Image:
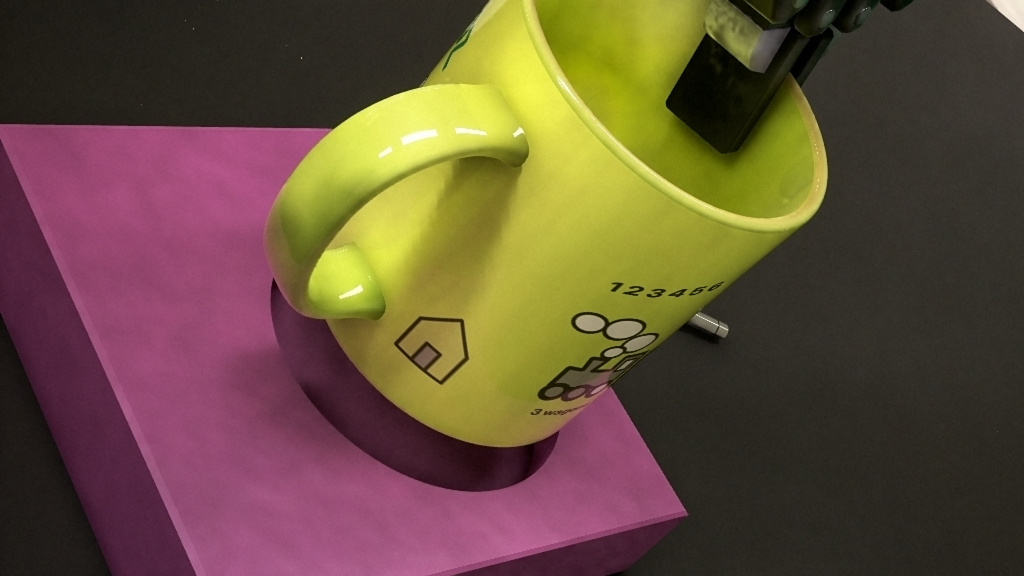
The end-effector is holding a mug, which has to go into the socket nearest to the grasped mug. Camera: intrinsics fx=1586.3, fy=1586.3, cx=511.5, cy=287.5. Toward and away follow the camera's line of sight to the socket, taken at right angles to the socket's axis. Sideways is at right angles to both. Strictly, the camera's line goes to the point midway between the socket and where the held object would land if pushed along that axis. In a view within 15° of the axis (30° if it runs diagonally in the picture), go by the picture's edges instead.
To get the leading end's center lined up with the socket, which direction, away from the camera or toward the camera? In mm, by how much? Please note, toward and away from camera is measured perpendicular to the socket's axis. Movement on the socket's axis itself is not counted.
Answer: 10 mm toward
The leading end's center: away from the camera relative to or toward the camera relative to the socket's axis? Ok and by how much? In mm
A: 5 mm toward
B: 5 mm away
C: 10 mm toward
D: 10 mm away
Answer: D
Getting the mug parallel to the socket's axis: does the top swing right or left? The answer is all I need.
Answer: left
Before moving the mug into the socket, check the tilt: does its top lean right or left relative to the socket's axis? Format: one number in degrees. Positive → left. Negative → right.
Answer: -3
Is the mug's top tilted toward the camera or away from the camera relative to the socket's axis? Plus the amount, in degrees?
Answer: 2 degrees toward
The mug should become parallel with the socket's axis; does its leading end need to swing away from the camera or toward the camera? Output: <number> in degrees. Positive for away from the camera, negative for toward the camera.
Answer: -2
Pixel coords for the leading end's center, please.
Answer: (449, 308)
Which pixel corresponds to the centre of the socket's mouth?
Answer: (421, 349)
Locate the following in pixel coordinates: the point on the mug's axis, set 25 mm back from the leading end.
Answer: (503, 253)
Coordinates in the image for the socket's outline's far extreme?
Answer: (484, 274)
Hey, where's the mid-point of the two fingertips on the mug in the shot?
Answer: (710, 130)
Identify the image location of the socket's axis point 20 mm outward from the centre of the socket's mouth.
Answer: (461, 302)
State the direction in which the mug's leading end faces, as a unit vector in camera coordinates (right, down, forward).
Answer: [-0.56, 0.56, 0.61]
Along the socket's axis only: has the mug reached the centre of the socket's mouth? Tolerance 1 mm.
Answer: no
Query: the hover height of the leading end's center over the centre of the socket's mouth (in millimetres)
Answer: 8
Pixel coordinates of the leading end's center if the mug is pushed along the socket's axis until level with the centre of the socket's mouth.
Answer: (433, 327)
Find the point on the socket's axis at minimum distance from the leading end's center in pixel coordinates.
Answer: (437, 330)
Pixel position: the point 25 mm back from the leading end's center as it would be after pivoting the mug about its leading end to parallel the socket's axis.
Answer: (500, 247)
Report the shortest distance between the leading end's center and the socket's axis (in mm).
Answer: 10
